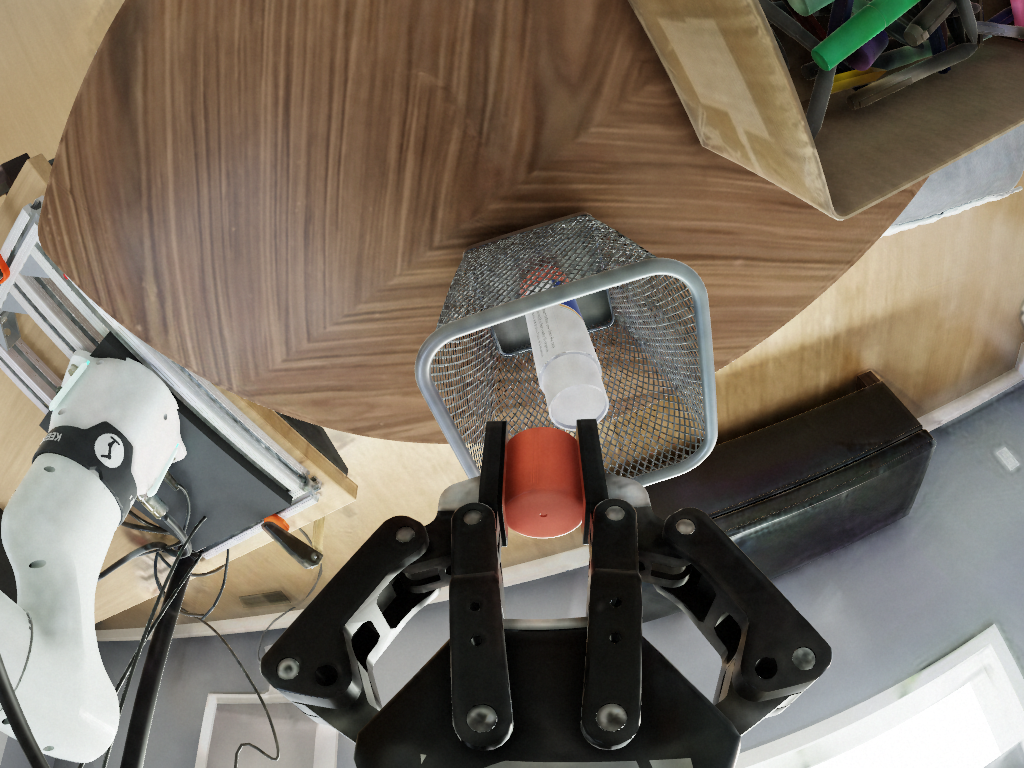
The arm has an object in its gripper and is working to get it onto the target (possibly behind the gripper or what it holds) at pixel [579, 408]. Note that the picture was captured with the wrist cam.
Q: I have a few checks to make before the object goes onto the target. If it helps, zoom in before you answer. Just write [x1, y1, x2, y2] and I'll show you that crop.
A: [390, 340, 640, 590]
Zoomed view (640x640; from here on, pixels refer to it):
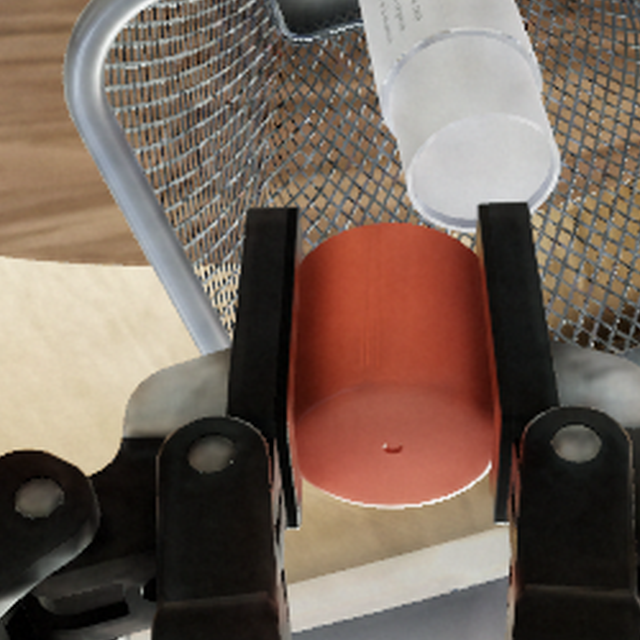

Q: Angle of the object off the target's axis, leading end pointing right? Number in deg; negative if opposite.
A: +6

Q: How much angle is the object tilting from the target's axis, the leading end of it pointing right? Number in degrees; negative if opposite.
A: +6

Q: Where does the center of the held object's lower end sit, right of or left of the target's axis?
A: left

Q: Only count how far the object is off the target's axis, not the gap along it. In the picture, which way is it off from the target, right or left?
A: left

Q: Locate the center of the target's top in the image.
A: [484, 175]

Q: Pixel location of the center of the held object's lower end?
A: [391, 294]

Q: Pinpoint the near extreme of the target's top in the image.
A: [472, 115]

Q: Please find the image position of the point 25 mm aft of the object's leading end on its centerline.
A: [393, 443]

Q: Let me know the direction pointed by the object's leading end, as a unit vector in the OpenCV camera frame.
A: [0.03, -0.62, 0.79]

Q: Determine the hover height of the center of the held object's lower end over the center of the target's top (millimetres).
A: 21.7 mm

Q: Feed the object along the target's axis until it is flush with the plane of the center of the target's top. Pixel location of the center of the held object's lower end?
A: [372, 187]

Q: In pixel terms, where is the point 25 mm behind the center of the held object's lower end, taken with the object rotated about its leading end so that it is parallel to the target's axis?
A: [416, 442]
